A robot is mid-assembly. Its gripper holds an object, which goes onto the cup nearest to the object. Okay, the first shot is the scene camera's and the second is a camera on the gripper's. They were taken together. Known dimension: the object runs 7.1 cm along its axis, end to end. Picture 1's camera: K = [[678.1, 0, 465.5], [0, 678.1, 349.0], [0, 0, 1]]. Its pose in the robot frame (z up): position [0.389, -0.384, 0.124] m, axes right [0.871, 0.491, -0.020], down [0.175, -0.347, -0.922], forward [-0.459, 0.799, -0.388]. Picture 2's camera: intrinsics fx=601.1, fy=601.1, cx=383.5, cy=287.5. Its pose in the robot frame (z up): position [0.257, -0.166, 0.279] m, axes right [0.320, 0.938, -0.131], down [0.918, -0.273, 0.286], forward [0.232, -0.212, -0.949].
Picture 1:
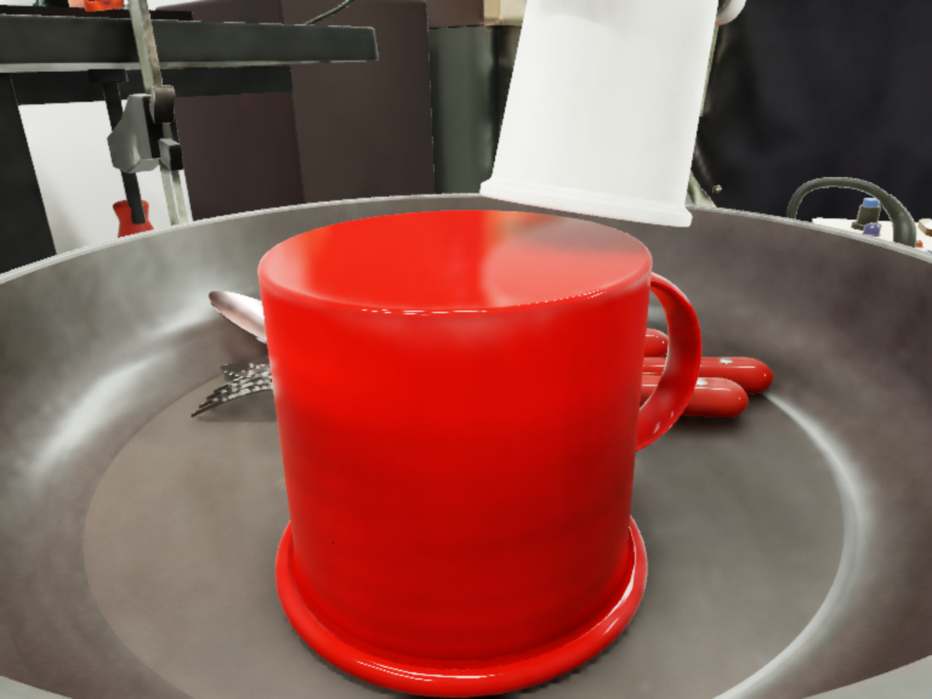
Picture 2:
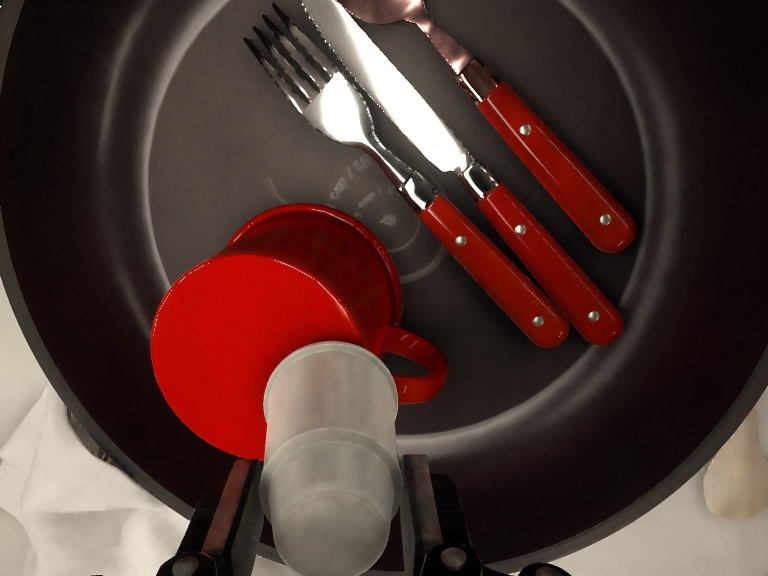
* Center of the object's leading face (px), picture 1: (582, 210)
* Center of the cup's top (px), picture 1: (455, 247)
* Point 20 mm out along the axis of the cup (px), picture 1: (452, 149)
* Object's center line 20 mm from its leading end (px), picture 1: (599, 116)
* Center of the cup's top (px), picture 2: (256, 363)
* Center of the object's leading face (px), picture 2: (331, 402)
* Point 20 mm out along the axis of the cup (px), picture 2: (235, 388)
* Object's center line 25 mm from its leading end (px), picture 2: (331, 440)
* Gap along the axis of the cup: 5.1 mm
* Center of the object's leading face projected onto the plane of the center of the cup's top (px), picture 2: (334, 395)
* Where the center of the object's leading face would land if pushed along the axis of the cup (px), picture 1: (581, 232)
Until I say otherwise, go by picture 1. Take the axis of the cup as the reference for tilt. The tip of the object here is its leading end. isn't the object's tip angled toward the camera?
yes
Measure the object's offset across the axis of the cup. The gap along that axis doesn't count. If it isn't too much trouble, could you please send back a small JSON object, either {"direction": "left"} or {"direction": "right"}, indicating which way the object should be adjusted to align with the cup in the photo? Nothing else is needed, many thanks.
{"direction": "left"}
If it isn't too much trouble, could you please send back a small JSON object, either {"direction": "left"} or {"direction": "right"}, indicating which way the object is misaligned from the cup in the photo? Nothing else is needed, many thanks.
{"direction": "right"}
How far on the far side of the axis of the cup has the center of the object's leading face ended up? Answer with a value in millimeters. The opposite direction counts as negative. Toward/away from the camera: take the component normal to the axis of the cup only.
13.1
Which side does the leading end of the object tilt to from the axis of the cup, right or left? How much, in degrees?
9° left
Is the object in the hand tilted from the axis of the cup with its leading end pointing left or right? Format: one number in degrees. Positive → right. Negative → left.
-9
